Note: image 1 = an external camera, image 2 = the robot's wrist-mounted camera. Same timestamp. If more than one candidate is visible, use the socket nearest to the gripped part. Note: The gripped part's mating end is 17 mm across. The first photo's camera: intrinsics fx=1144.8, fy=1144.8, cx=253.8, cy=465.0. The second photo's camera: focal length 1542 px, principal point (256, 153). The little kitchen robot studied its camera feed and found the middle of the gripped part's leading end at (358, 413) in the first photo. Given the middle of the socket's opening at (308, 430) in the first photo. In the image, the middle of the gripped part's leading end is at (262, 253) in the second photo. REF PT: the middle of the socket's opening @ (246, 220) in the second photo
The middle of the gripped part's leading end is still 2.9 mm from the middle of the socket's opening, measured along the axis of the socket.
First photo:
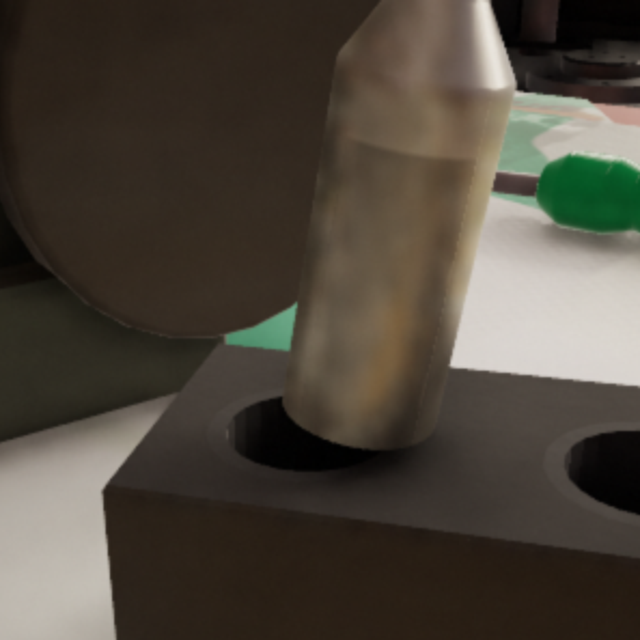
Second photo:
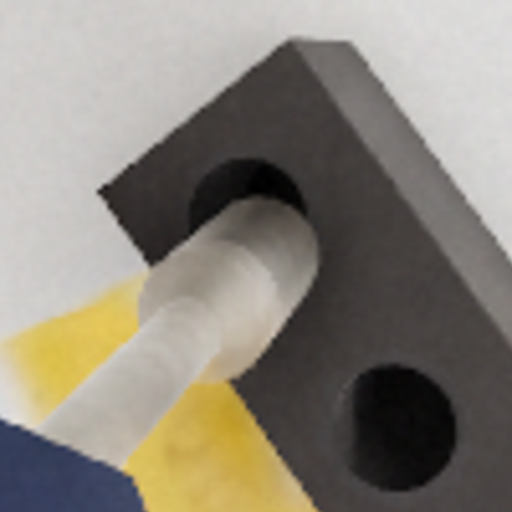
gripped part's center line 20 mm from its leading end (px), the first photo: (393, 236)
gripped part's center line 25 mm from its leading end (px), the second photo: (221, 296)
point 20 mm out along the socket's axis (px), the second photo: (199, 233)
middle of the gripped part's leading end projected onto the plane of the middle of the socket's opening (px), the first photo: (357, 436)
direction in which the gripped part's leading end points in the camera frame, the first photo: [-0.13, 0.85, 0.51]
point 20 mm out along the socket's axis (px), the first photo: (309, 256)
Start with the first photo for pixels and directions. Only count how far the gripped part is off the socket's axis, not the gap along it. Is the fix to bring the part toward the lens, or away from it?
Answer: Away from the lens, 1.2 mm.
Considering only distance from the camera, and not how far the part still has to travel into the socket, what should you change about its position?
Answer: Move it farther from the camera
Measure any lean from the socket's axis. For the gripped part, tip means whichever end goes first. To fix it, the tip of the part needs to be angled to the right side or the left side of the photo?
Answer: It needs to be angled to the right side.
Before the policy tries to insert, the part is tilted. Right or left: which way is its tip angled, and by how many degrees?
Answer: Left, 8.4 degrees
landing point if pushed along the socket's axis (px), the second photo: (268, 251)
